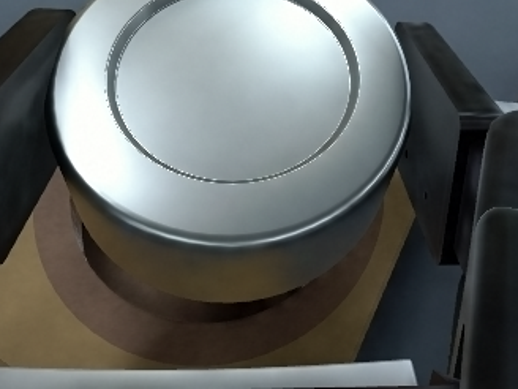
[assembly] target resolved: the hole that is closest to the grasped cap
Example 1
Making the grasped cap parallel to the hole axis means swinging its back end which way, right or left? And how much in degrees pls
0°

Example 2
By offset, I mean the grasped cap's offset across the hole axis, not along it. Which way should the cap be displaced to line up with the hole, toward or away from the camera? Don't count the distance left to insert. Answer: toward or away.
away

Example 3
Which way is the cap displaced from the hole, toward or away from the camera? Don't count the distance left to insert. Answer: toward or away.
toward

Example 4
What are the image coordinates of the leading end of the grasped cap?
[234, 138]

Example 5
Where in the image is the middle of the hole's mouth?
[215, 174]

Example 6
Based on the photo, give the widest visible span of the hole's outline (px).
284 px

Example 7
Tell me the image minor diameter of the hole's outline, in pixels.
256 px

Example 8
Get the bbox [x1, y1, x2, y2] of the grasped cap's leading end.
[69, 20, 389, 304]

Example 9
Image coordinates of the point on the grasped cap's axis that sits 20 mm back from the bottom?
[236, 73]

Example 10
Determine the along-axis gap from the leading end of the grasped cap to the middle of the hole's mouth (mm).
22.1 mm

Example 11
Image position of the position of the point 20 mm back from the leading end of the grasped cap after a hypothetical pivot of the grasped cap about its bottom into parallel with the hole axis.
[235, 72]

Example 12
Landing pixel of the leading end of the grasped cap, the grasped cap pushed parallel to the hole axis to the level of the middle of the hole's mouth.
[234, 194]

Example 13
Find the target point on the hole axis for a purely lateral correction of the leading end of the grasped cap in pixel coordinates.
[213, 117]
